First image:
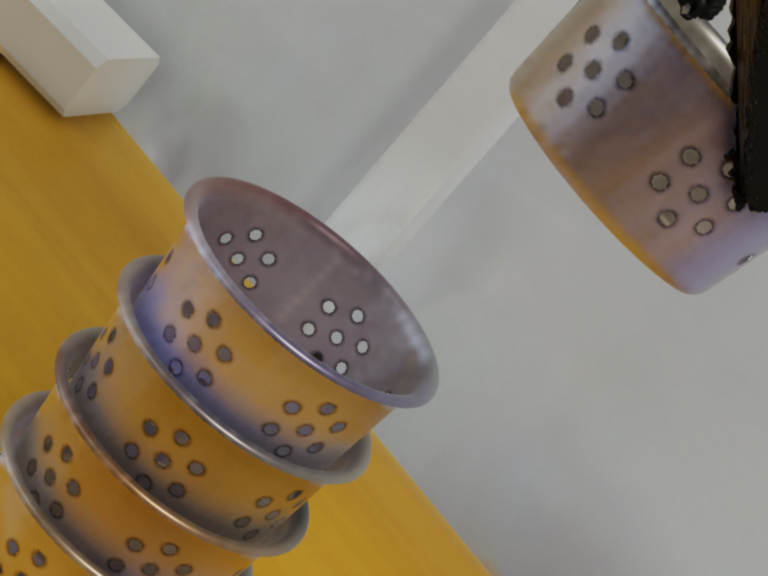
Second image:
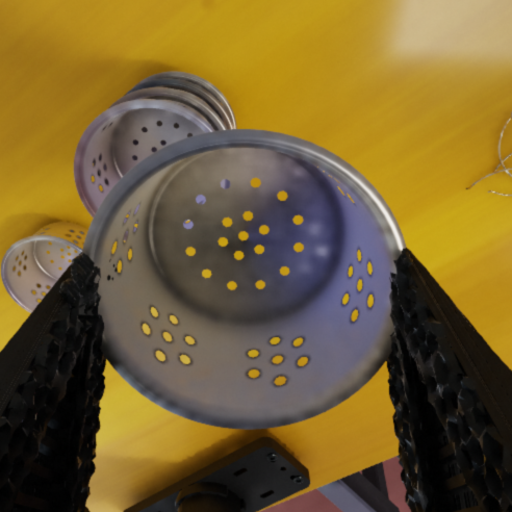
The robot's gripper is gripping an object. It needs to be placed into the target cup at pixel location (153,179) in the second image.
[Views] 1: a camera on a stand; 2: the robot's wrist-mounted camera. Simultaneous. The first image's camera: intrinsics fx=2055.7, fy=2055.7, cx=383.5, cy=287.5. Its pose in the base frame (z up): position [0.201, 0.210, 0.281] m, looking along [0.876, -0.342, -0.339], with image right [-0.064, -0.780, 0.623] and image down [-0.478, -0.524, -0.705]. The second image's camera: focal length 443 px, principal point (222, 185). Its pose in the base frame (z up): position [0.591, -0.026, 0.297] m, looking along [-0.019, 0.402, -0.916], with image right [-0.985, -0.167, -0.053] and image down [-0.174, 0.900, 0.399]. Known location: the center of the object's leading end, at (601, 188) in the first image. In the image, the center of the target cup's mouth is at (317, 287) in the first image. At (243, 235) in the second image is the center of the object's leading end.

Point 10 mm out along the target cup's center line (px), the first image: (344, 256)
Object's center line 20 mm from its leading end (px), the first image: (674, 125)
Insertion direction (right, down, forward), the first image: [-0.62, 0.70, 0.34]
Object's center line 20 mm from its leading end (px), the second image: (242, 264)
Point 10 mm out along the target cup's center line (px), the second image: (148, 188)
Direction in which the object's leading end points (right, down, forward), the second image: [0.05, -0.26, 0.96]
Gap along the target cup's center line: 69.3 mm
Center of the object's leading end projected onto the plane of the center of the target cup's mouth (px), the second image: (244, 157)
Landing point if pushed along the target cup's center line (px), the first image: (391, 418)
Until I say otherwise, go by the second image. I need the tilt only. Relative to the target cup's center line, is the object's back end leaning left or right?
Left
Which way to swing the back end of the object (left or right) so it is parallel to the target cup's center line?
Right
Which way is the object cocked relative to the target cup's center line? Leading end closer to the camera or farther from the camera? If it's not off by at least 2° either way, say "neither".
Farther
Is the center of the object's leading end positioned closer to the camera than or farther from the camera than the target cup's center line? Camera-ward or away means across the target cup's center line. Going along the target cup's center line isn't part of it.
Closer
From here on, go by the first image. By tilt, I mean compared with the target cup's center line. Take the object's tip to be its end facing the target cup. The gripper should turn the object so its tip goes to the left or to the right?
So the tip goes to the right.
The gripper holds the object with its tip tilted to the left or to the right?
The tip is tilted to the left.
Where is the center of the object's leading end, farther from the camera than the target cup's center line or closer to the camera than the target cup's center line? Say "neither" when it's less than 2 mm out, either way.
Closer
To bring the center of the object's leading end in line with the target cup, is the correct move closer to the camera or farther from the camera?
Farther
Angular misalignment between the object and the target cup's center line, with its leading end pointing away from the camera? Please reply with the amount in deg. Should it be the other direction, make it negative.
-4
